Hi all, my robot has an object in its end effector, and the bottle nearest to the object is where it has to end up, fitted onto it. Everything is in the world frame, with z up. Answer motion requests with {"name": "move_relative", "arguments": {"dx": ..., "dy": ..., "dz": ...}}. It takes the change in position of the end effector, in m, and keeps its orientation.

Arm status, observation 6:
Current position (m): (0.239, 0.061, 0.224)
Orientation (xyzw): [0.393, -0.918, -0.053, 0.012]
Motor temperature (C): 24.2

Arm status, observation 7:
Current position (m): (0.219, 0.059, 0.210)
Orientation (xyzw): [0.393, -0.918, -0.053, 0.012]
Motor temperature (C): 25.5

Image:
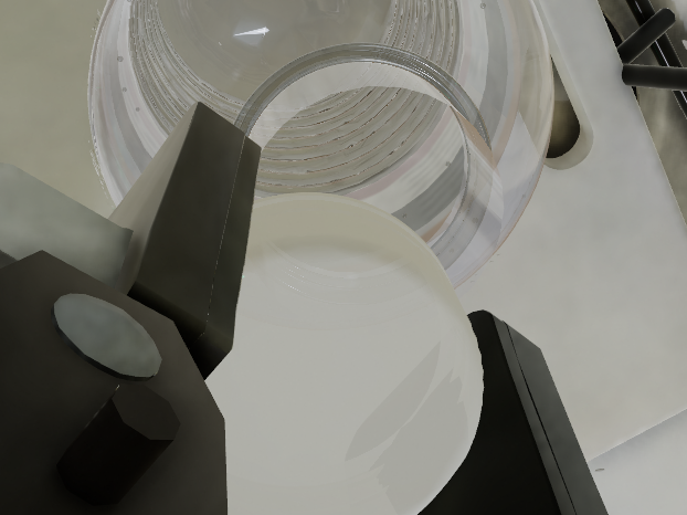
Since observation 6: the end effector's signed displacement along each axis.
(-0.020, -0.002, -0.014)
